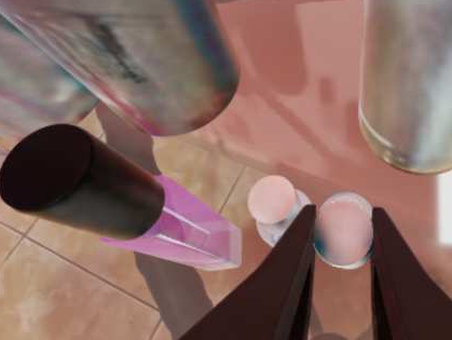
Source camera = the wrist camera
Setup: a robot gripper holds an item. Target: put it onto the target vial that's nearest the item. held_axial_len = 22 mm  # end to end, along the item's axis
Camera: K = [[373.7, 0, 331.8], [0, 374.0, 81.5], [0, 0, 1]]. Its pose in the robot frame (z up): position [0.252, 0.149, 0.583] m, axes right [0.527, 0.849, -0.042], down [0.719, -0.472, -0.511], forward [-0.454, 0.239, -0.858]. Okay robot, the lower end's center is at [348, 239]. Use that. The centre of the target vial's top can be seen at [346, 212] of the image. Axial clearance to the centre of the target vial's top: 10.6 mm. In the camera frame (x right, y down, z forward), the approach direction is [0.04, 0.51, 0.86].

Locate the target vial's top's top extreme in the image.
[345, 194]
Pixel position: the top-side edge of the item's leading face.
[347, 212]
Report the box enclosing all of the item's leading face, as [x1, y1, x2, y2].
[322, 212, 374, 269]
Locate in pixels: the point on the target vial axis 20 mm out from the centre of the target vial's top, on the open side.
[345, 198]
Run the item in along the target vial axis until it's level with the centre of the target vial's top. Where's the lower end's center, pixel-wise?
[348, 244]
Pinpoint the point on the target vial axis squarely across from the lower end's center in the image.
[345, 205]
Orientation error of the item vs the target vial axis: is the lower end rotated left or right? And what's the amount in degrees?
Right, 4°
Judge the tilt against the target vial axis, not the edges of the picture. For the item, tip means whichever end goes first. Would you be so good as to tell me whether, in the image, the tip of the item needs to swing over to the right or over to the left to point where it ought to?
It needs to swing 4° over to the left.
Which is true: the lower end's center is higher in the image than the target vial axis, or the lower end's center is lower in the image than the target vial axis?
Lower
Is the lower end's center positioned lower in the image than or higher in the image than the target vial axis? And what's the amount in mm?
Lower, 10.6 mm
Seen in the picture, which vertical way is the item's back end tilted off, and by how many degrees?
Down, 3°
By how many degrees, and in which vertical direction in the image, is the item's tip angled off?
3° up
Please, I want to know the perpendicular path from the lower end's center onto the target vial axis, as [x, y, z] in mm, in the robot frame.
[-9.4, 5.0, 0.0]
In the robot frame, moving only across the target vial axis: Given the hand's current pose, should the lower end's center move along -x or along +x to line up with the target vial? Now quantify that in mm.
-x, 9.4 mm
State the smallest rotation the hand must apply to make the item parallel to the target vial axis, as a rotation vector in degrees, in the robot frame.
[-5, 0, 0]
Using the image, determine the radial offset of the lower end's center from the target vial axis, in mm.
10.7 mm
